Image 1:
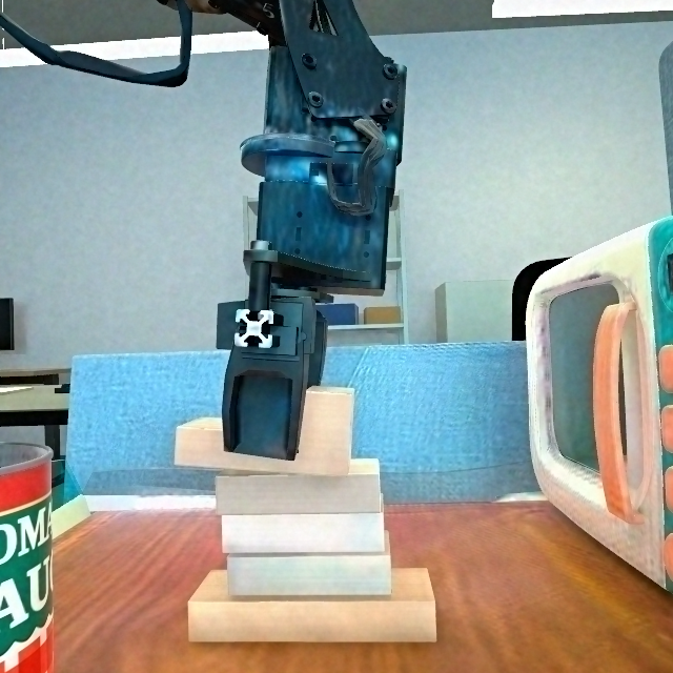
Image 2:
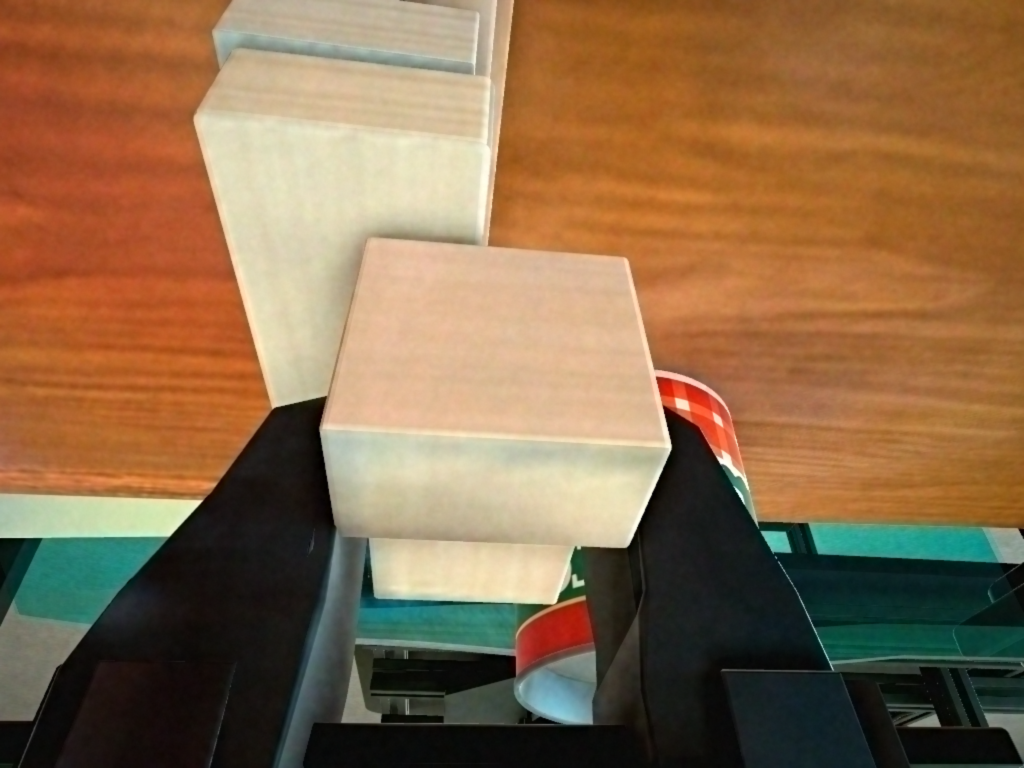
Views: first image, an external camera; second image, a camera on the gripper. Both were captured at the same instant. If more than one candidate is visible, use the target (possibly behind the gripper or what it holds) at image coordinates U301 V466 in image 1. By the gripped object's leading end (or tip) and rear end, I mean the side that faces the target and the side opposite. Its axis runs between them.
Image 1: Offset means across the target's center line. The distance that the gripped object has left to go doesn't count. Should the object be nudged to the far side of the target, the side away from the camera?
Yes
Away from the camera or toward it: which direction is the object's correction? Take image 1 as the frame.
Away from the camera.
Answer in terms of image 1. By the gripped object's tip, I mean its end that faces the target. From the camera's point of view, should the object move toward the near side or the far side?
Toward the far side.
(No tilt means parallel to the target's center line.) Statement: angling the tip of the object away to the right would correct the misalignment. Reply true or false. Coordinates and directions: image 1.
true
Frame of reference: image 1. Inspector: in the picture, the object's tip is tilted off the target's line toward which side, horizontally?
Left
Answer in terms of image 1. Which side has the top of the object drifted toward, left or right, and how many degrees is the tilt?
Right, 5°
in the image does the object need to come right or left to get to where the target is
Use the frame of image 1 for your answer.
right
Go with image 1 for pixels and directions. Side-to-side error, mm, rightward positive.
-12.7 mm
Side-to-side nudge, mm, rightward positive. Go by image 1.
12.7 mm
